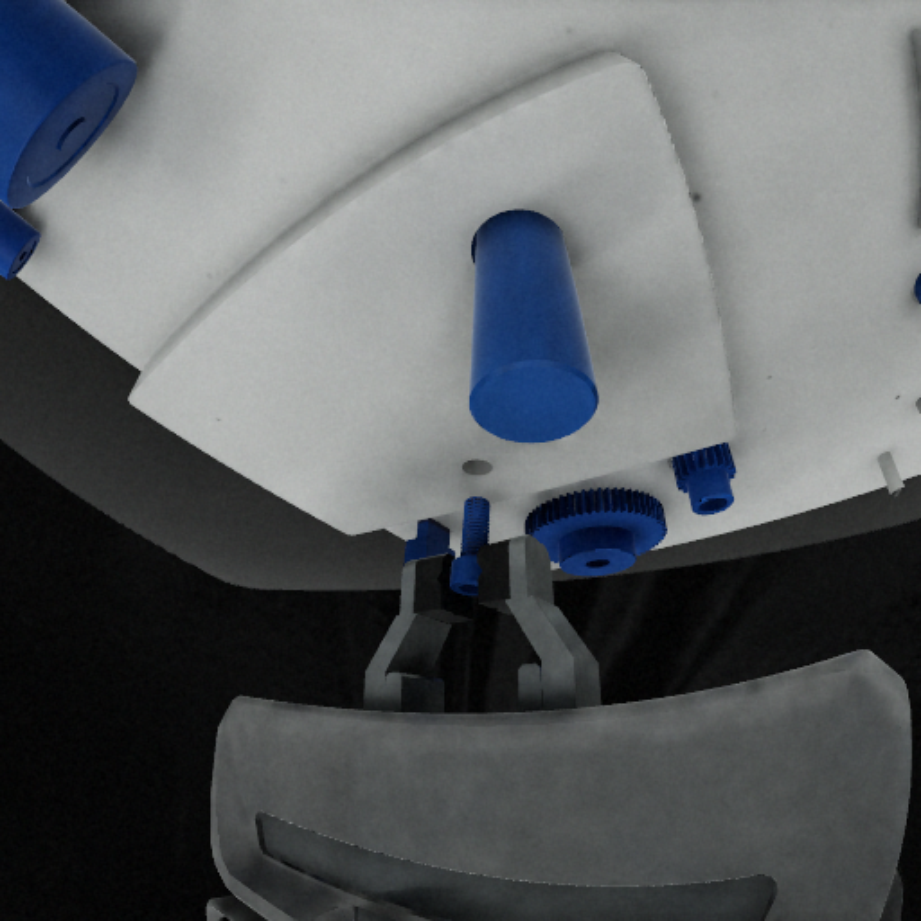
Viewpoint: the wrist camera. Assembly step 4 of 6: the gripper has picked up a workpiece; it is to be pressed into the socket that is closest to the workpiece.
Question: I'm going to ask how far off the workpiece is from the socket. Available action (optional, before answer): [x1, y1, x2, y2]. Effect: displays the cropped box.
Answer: [390, 440, 580, 630]
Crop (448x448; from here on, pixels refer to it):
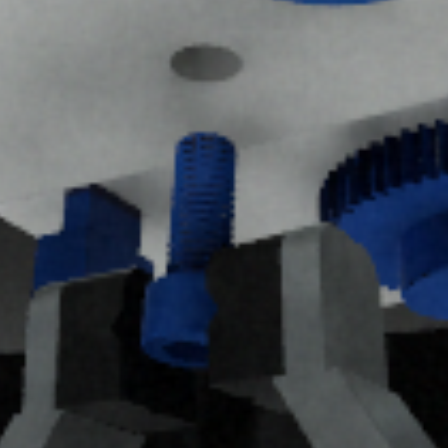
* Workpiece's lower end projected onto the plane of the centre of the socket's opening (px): [207, 106]

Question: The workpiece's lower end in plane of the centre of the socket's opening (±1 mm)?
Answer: No
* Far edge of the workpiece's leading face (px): [206, 163]

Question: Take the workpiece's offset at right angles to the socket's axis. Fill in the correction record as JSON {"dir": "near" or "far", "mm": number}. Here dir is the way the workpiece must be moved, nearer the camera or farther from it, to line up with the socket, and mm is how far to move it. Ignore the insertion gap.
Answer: {"dir": "near", "mm": 11}

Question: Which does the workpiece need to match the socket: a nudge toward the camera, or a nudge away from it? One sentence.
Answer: It needs a nudge toward the camera.
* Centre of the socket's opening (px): [206, 65]
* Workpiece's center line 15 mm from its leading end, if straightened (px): [203, 254]
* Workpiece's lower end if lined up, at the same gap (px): [204, 108]
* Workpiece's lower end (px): [206, 148]
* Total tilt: 3°
